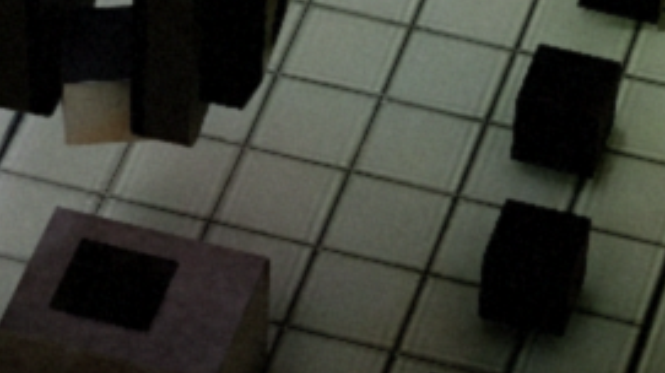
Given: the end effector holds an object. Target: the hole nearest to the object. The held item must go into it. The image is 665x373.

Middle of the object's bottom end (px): x=111, y=106
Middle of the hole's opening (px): x=114, y=284
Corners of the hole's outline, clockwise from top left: x=81, y=237, x=180, y=261, x=147, y=332, x=47, y=308
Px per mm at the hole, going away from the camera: 6.2
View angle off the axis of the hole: 44°
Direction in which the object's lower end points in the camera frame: [-0.01, 0.62, 0.79]
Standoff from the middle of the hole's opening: 29.1 mm
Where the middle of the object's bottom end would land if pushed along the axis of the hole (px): x=112, y=286
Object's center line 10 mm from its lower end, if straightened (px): x=111, y=40
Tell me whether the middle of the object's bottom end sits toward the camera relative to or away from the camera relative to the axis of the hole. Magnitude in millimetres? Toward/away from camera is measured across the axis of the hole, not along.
Toward, 0.2 mm
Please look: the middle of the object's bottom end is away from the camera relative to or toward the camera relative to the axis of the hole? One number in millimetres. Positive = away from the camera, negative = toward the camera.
-0.2
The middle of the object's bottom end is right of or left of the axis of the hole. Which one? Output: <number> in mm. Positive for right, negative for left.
-0.2
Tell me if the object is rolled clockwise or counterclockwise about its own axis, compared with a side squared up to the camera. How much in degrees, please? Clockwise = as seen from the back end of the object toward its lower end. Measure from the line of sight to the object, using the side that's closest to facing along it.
Counterclockwise, 4°
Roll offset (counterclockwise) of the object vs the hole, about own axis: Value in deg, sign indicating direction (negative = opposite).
+23
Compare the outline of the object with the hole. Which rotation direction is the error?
Counterclockwise
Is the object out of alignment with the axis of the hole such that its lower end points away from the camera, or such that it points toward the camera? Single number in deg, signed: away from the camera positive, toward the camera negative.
+5
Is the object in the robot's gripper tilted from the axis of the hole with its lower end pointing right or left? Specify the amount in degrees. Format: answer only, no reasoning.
0°
